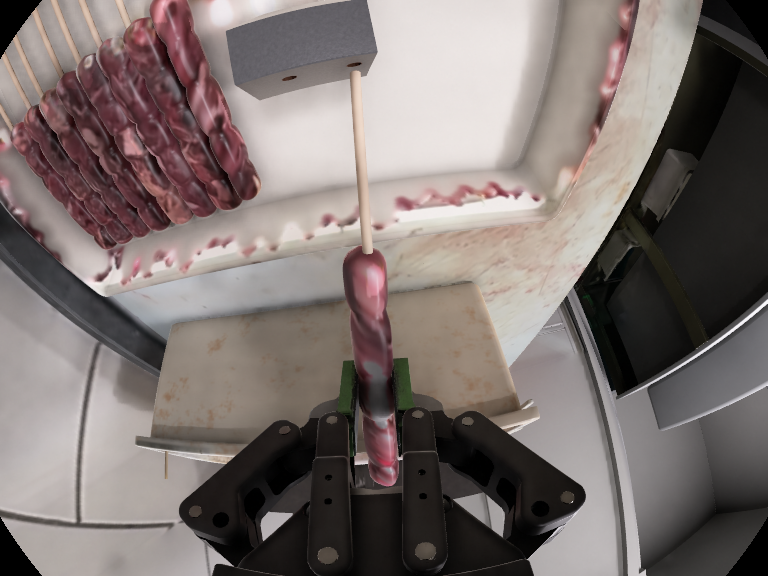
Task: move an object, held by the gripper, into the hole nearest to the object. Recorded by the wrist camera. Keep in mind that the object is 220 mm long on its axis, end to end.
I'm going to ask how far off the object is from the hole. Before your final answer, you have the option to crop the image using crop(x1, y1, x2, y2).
crop(300, 40, 400, 140)
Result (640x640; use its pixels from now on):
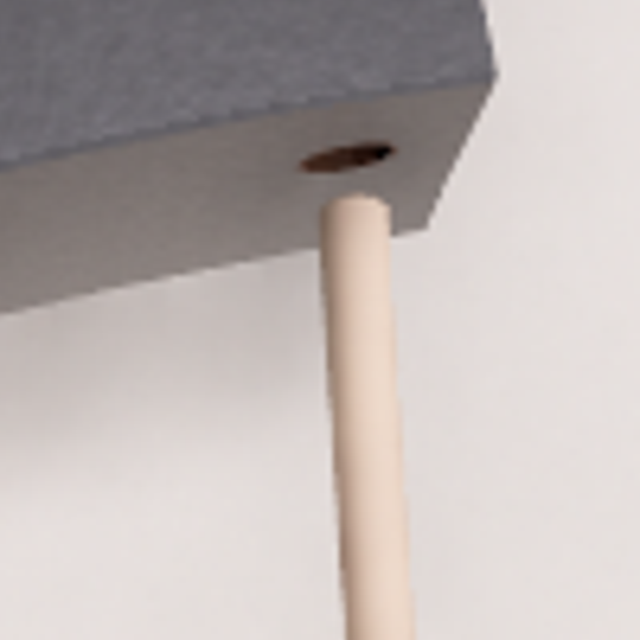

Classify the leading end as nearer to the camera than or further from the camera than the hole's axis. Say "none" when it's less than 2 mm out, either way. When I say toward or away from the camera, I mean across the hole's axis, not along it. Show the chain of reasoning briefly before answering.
Leading end at (351, 204), hole at (348, 158)
Gap along the axis ≈ 3.1 mm
Pushed straight in, it lands at (342, 158)
Its miss has a component of 0.5 px nearer to the camera
Scale that way ≈ 3.97 px/mm
Offset = 0.5 / 3.97 = 0.1 mm
Answer: none

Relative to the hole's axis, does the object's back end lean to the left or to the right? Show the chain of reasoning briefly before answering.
Leading end at (351, 204)
20 mm back along its center line: (371, 508)
If it were straight, that would be at (412, 508)
The difference has a component of 39.5 px to the left
At about 16.91 px/mm, that's 39.5 / 16.91 = 2.3 mm
Its back end leans asin(2.3 / 20) = 7° that way, so its leading end points to the right
Answer: Left

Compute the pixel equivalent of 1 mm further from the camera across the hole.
4.0

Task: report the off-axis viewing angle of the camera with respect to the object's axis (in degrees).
69 deg

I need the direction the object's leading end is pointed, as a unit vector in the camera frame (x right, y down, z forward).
[-0.06, -0.94, -0.33]

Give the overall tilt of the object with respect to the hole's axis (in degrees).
10 deg
